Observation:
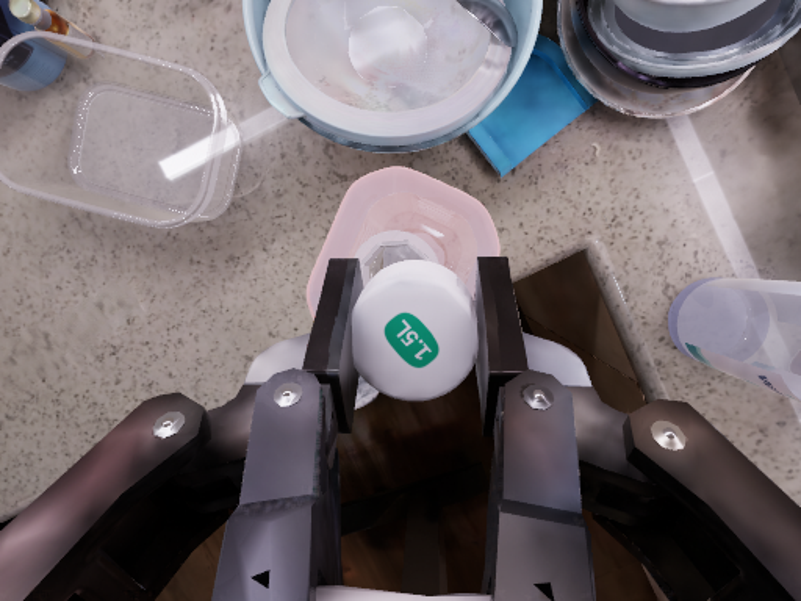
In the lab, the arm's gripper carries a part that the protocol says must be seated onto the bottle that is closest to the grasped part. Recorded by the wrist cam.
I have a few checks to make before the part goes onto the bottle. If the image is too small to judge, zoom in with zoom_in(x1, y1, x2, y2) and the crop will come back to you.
zoom_in(320, 170, 580, 430)
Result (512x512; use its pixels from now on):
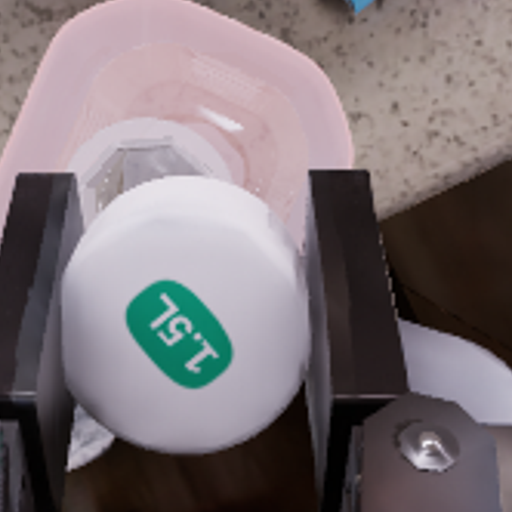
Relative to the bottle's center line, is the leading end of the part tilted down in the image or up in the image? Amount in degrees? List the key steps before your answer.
Leading end at (188, 290)
20 mm back along its center line: (181, 333)
If it were straight, that would be at (186, 313)
The difference has a component of 20.5 px down in the image
At about 8.73 px/mm, that's 20.5 / 8.73 = 2.3 mm
Its rear end leans asin(2.3 / 20) = 7° that way, so its leading end points up in the image
Final answer: 7 deg up
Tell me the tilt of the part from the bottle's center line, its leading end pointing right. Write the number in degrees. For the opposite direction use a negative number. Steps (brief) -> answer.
Leading end at (188, 290)
20 mm back along its center line: (181, 333)
If it were straight, that would be at (186, 313)
The difference has a component of 4.6 px left
At about 8.83 px/mm, that's 4.6 / 8.83 = 0.5 mm
Its rear end leans asin(0.5 / 20) = 1° that way, so its leading end points right
Final answer: 1
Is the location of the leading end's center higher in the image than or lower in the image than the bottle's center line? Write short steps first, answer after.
Leading end at (188, 290), bottle at (147, 211)
Gap along the axis ≈ 28.5 mm
Pushed straight on, it lands at (190, 267)
Its miss has a component of 56.7 px down in the image
Scale that way ≈ 6.04 px/mm
Offset = 56.7 / 6.04 = 9.4 mm
Final answer: lower
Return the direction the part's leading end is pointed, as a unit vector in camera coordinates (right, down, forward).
[0.07, -0.21, 0.97]
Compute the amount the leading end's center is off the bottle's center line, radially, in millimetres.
11.8
